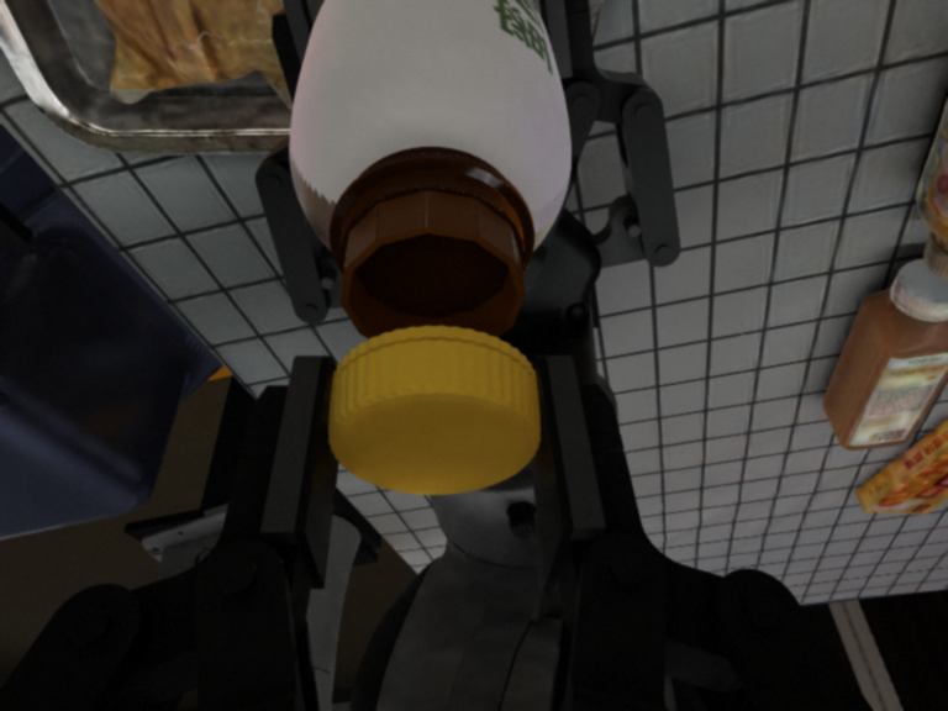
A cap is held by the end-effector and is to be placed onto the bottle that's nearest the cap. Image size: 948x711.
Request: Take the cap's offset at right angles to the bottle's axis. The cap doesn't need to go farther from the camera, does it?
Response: No, it doesn't.

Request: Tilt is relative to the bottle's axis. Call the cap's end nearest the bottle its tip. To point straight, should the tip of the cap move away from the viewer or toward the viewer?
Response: away

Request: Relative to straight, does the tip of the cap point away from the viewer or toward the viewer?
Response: toward

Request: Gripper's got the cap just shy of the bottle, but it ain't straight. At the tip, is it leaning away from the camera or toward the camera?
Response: Toward
